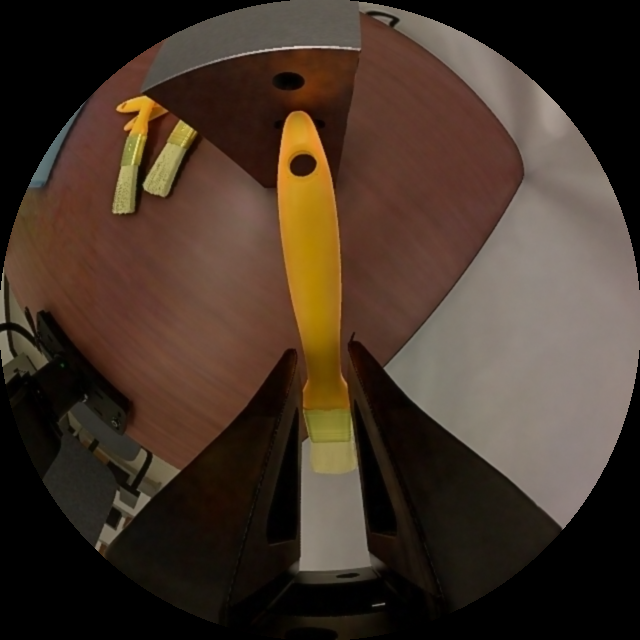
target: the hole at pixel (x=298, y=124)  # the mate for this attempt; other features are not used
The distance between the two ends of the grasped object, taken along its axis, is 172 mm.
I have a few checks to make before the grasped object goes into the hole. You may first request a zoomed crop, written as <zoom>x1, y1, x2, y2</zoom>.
<zoom>210, 40, 450, 280</zoom>
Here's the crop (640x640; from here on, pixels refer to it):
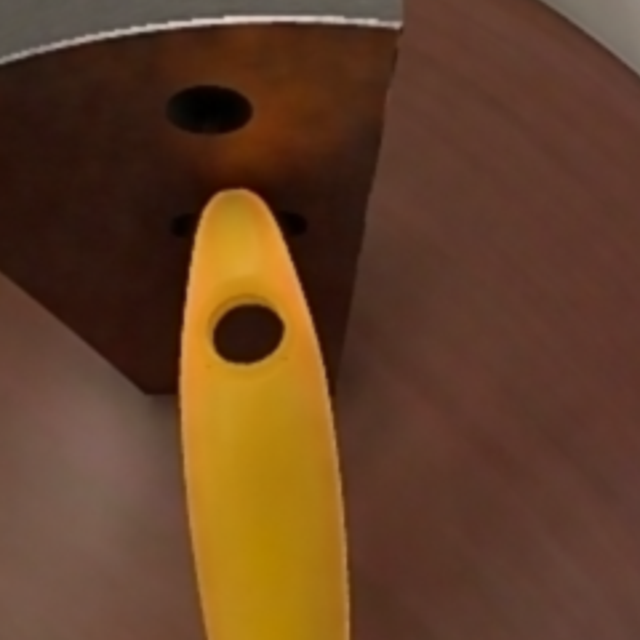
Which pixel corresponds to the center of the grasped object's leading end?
[233, 191]
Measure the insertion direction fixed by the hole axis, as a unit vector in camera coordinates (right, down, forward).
[0.05, -0.94, -0.32]
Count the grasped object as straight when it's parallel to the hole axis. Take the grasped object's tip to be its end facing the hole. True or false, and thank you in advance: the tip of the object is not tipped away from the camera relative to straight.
True
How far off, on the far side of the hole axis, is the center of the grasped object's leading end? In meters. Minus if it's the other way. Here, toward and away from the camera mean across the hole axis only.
-0.011
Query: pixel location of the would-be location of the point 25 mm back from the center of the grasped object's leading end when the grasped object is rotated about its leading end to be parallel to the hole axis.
[215, 397]
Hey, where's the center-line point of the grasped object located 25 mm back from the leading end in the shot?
[254, 401]
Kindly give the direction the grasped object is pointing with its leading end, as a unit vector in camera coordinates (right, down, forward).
[-0.09, -0.88, -0.46]
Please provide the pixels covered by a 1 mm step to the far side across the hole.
3.8
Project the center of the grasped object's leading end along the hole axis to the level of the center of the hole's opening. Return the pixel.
[234, 179]
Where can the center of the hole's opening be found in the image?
[237, 225]
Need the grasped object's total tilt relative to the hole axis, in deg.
12°
